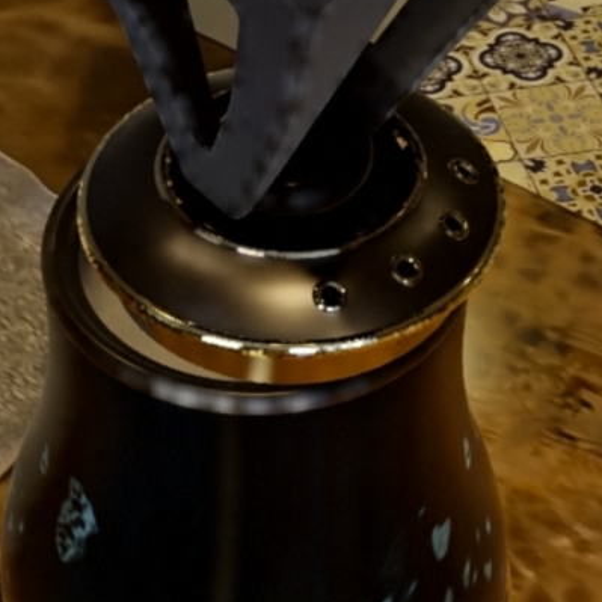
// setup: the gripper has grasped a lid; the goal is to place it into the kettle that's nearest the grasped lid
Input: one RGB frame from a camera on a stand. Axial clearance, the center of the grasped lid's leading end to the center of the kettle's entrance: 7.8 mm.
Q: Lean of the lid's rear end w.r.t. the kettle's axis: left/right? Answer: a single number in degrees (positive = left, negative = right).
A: 0
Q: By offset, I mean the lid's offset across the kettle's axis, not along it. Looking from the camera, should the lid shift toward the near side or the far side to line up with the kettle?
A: Far side
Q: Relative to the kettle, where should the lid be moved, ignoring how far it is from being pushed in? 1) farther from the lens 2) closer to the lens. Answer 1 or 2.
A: 1
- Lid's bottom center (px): (284, 248)
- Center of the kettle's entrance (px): (253, 231)
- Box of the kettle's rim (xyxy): [58, 109, 456, 383]
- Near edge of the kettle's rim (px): (246, 386)
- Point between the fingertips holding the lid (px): (281, 155)
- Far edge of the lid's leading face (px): (286, 135)
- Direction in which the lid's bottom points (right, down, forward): [0.07, 0.60, 0.80]
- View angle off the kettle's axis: 47 deg
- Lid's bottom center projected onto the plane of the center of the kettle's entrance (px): (283, 276)
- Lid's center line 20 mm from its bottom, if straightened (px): (288, 169)
